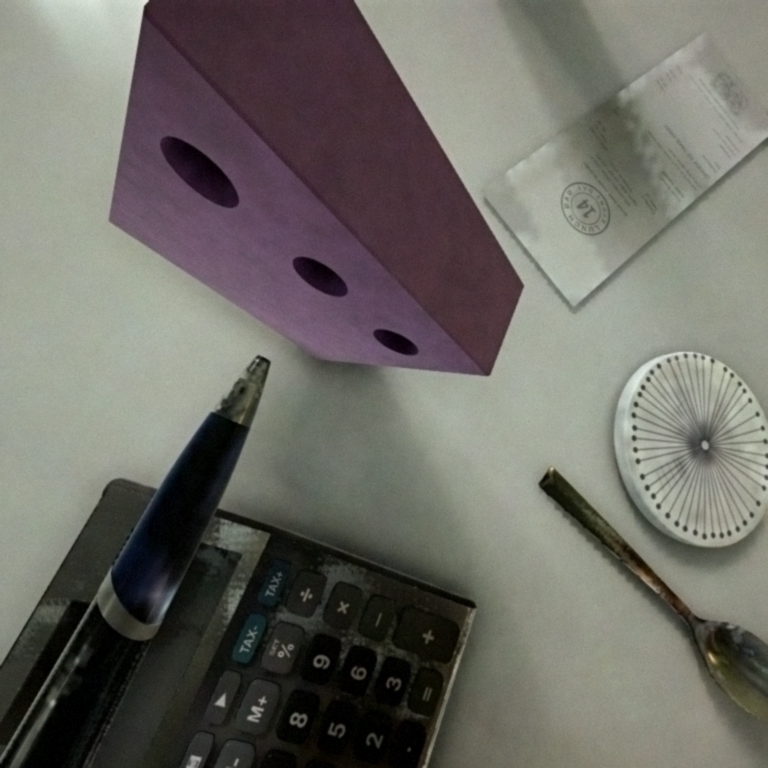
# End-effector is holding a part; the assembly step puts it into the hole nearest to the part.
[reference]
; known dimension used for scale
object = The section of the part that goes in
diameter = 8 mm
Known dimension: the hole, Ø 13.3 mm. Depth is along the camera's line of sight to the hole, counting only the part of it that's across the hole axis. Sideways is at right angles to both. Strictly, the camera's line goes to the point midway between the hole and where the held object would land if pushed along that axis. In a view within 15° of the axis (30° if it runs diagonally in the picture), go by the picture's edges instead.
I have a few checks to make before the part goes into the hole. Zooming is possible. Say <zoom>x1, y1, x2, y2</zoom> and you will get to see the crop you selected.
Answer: <zoom>140, 220, 430, 510</zoom>
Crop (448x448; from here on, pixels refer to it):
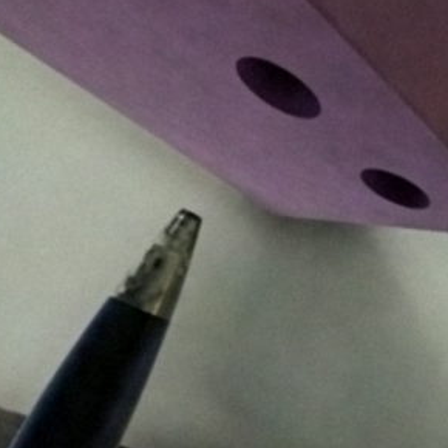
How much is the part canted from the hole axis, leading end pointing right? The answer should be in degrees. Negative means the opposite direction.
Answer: -1
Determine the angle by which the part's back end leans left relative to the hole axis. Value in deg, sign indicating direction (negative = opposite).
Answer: -1
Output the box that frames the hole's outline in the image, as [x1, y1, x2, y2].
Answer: [235, 56, 320, 118]
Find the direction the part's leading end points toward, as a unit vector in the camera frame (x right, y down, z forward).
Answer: [0.39, -0.89, 0.24]
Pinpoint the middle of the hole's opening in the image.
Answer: (278, 89)
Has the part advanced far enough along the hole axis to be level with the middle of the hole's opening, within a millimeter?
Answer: no
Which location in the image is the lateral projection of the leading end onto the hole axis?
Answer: (207, 217)
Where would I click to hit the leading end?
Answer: (191, 214)
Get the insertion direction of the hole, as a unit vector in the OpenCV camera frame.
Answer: [0.41, -0.88, 0.23]
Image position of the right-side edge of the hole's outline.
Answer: (319, 115)
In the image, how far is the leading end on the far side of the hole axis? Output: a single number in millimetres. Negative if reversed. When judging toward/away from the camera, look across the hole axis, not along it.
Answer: 4.3
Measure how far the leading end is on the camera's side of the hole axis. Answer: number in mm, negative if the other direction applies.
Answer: -4.3
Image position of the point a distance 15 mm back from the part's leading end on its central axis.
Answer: (138, 312)
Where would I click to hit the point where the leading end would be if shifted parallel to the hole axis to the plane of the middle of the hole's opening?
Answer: (260, 92)
